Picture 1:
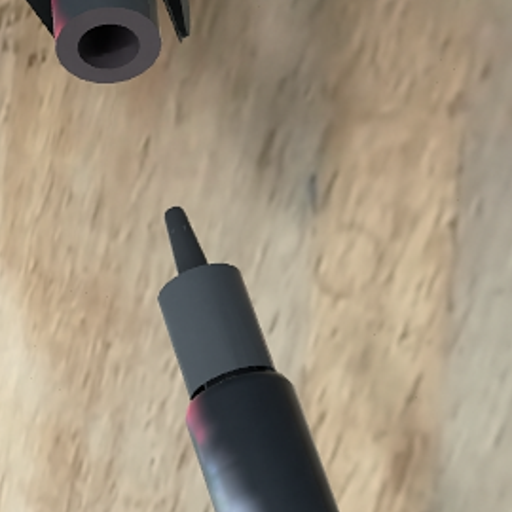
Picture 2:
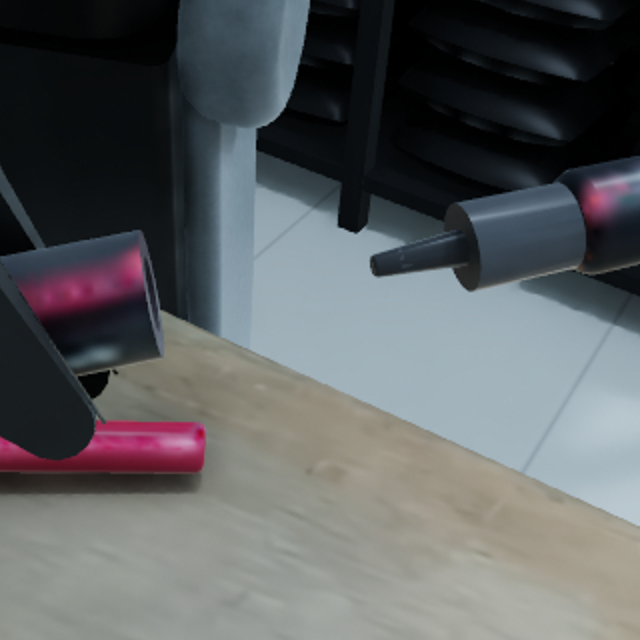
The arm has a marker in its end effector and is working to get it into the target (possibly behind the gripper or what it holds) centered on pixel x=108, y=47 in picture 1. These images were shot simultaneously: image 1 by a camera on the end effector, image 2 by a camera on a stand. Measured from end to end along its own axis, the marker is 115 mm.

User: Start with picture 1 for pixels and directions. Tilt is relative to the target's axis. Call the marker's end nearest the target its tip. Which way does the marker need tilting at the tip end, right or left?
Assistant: Right
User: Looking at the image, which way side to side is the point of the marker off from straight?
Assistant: Left
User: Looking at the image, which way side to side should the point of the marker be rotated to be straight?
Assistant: Right
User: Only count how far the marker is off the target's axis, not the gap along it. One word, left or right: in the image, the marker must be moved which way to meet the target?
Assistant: left
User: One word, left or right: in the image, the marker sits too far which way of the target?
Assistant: right
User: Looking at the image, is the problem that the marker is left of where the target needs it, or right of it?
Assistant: It's right of it.
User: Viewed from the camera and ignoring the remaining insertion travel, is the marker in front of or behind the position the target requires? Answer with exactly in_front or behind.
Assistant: behind
